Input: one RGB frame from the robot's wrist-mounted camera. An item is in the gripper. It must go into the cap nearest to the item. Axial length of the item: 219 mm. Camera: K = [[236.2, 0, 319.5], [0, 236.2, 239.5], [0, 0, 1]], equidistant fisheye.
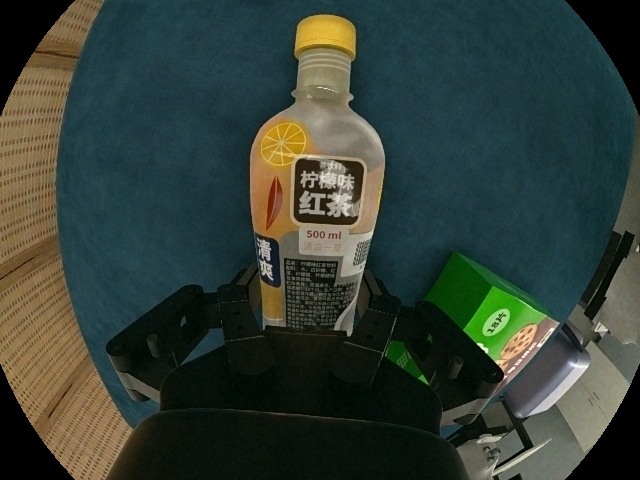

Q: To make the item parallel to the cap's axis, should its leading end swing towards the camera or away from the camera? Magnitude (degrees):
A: 1 degree towards
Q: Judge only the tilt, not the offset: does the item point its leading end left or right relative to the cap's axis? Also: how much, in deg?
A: 1 degree right
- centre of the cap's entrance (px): [324, 56]
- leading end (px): [325, 59]
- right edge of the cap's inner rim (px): [351, 58]
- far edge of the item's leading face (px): [324, 67]
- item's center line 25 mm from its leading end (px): [321, 103]
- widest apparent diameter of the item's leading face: 52 px
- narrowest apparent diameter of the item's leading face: 19 px
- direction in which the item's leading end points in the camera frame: [0.07, -0.94, -0.34]
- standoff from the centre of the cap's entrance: 2.4 mm
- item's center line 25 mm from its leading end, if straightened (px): [322, 103]
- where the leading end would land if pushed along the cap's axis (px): [325, 55]
